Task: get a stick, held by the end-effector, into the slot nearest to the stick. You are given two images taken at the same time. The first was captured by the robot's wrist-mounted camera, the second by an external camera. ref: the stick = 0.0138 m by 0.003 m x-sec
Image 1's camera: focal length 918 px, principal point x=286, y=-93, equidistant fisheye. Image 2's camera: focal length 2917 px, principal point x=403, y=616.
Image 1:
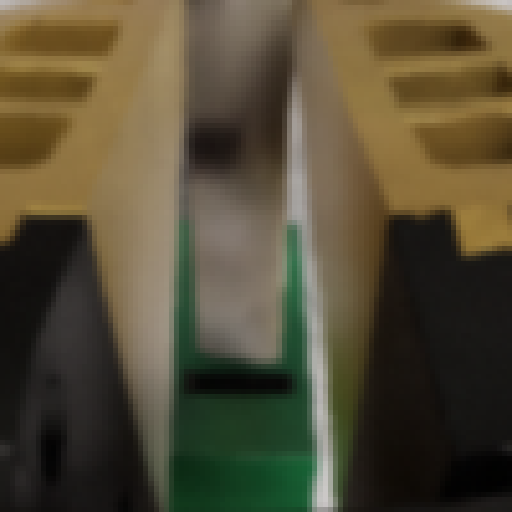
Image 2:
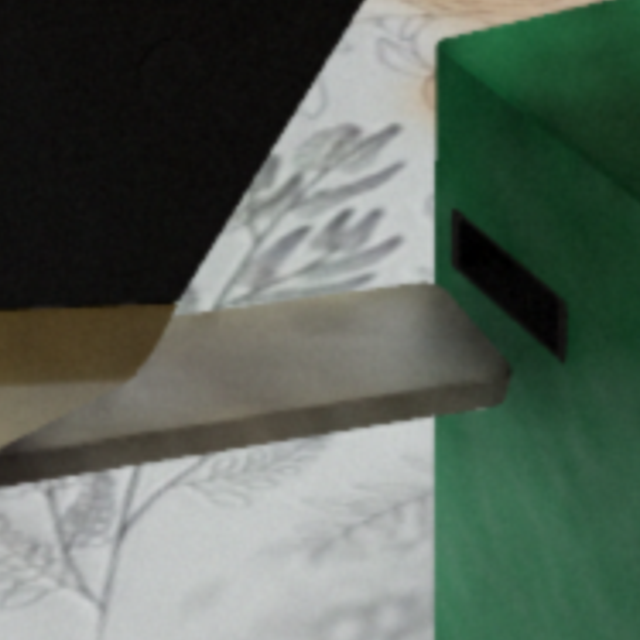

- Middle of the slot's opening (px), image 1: x=238, y=383
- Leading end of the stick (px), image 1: x=239, y=353
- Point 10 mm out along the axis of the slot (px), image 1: x=239, y=341
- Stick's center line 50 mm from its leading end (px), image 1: x=237, y=124
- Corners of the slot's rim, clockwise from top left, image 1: x=191, y=372, x=285, y=374, x=286, y=394, x=190, y=392
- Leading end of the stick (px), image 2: x=475, y=340
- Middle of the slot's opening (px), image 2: x=507, y=283
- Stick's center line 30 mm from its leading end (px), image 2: x=138, y=390
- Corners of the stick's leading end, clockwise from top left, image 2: x=438, y=277, x=522, y=374, x=513, y=404, x=431, y=307
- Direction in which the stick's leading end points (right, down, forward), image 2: [0.86, -0.17, 0.48]
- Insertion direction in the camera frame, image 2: [0.88, -0.28, 0.39]
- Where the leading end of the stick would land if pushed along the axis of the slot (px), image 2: x=506, y=331
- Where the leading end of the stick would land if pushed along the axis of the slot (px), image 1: x=238, y=365

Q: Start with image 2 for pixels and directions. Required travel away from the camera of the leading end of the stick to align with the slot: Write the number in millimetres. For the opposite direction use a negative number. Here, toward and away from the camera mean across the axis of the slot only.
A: -2.5

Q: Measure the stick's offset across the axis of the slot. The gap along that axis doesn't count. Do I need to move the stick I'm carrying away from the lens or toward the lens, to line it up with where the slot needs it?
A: I need to move it toward the lens.

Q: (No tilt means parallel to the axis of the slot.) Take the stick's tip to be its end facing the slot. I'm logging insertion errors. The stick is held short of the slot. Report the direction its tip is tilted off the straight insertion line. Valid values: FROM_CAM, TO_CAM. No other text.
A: FROM_CAM

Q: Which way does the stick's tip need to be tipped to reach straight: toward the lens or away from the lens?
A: Toward the lens, by 6°.

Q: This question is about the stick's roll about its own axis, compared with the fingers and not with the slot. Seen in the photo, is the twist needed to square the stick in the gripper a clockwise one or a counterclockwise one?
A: It's a counterclockwise twist.

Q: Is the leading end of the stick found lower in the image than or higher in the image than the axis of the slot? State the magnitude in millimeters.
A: Lower, 3.6 mm

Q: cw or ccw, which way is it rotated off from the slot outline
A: cw

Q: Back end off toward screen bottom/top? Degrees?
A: Toward screen top, 6°

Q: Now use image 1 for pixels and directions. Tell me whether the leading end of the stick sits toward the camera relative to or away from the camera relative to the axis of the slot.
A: Away
